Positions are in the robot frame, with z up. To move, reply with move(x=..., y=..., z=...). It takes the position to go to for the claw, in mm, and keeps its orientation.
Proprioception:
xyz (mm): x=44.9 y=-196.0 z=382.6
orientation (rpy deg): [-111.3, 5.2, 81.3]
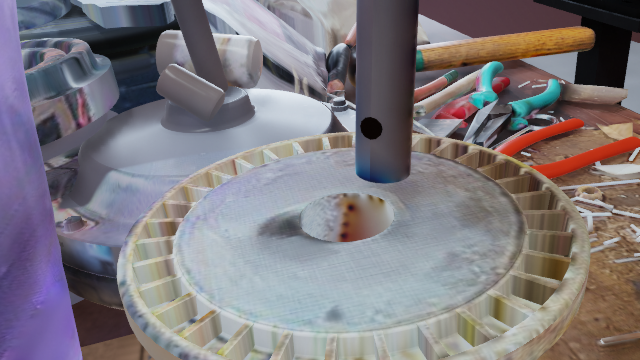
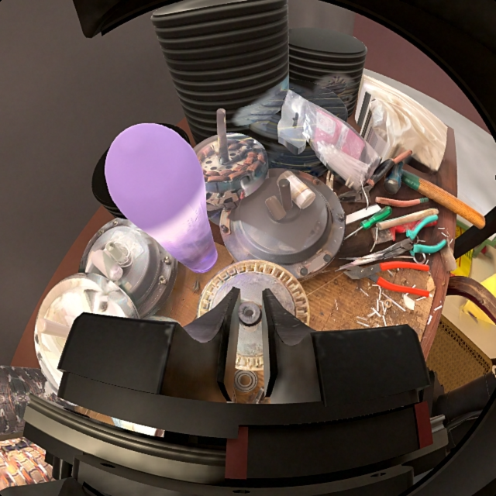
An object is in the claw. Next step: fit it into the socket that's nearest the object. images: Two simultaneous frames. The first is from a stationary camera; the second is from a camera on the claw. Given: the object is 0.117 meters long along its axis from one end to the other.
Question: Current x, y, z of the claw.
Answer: x=44.9 y=-196.0 z=382.6

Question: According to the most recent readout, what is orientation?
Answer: [-111.3, 5.2, 81.3]
